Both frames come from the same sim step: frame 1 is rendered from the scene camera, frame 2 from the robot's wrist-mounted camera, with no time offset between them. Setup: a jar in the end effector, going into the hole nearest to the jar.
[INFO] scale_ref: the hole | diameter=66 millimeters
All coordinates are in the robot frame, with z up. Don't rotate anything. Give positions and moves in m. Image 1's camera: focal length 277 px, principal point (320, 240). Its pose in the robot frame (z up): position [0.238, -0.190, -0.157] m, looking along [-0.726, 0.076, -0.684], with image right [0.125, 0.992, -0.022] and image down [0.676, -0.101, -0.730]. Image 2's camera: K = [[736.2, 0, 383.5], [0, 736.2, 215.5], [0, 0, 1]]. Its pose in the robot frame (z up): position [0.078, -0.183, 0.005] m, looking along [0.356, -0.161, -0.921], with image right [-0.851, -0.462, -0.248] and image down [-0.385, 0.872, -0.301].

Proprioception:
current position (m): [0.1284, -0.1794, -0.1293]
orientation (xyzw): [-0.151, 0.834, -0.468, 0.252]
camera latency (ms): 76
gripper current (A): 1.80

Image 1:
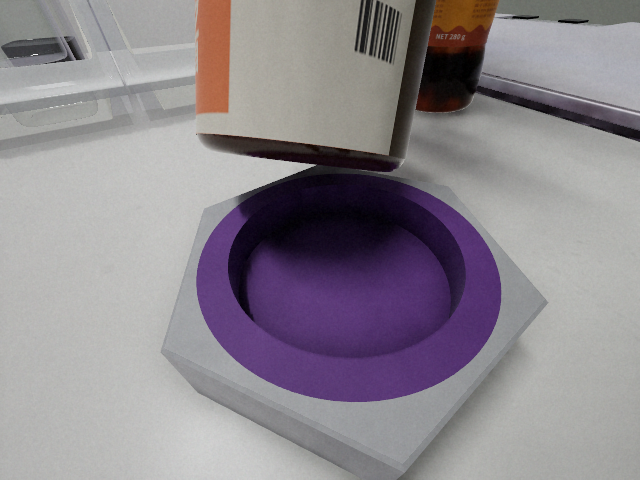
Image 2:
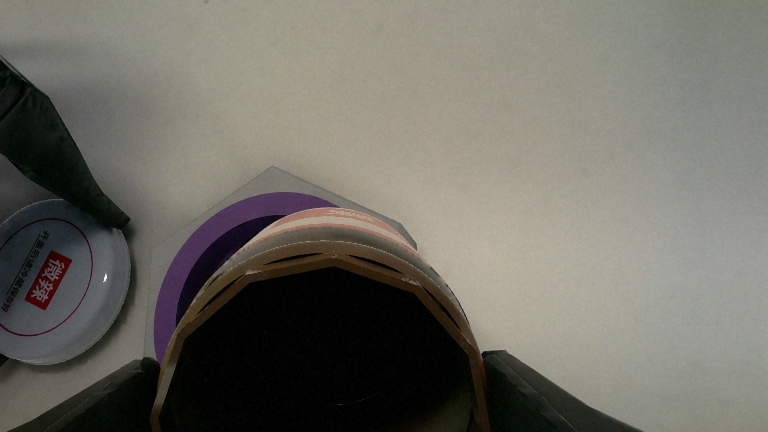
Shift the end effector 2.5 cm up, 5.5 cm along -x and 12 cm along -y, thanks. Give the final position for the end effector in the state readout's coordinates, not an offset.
[0.0734, -0.2994, -0.1043]

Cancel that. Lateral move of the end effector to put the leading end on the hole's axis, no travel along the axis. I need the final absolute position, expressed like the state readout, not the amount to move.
[0.1527, -0.1703, -0.1293]
